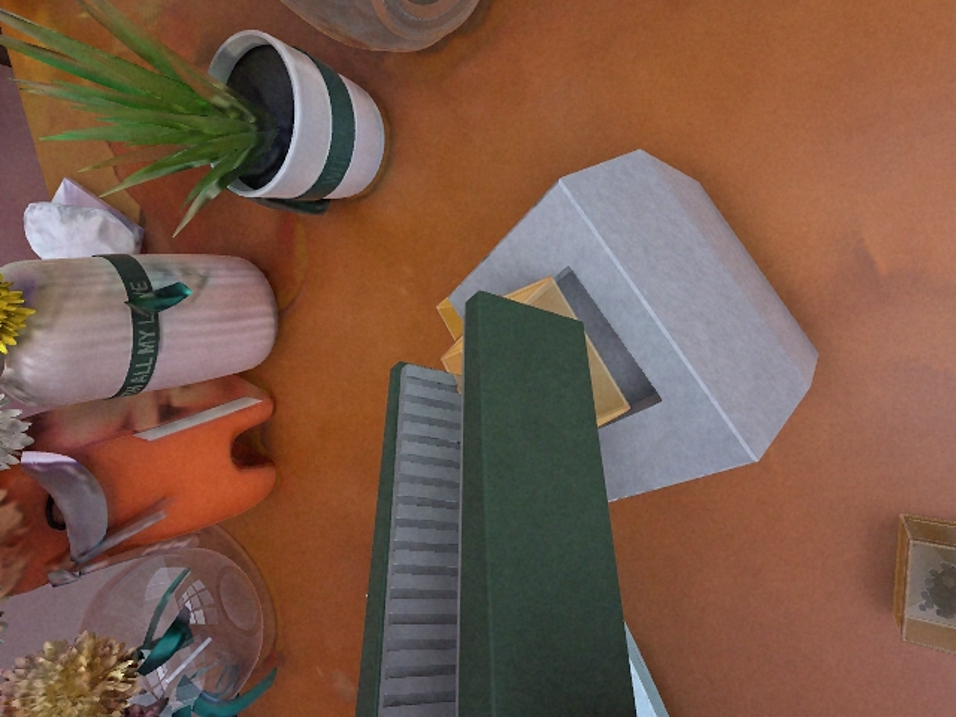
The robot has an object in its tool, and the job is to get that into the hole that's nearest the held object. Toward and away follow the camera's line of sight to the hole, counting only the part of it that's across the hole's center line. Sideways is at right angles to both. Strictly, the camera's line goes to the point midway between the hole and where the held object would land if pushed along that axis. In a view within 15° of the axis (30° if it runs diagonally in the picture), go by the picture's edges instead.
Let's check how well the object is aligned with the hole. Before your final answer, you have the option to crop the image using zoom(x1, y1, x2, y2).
zoom(370, 130, 700, 460)
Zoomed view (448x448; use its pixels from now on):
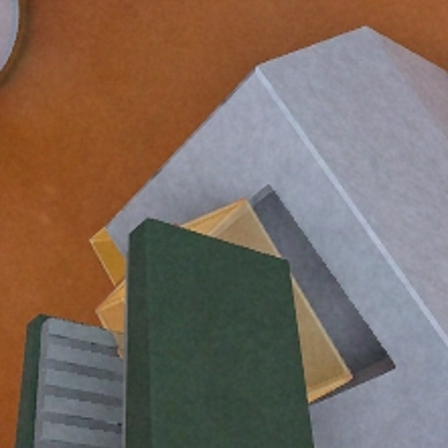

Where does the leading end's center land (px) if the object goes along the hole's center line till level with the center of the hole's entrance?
(256, 316)

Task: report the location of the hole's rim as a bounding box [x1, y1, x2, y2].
[164, 183, 397, 424]

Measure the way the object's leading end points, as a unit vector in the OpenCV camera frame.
[0.75, -0.27, 0.60]

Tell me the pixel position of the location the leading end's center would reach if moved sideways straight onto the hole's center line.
(256, 323)

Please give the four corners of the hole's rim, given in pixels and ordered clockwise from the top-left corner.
(164, 271), (268, 183), (397, 368), (268, 424)

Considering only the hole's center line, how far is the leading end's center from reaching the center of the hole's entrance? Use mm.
3 mm

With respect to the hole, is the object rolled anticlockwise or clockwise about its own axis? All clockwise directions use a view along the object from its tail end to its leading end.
Anticlockwise

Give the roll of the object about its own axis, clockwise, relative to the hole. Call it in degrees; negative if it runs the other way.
-3

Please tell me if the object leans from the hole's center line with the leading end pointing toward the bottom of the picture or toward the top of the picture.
Down

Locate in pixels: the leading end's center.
(244, 325)

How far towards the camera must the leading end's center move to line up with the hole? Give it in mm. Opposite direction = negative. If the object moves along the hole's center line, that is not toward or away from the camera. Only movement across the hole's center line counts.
2

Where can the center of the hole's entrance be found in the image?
(268, 314)
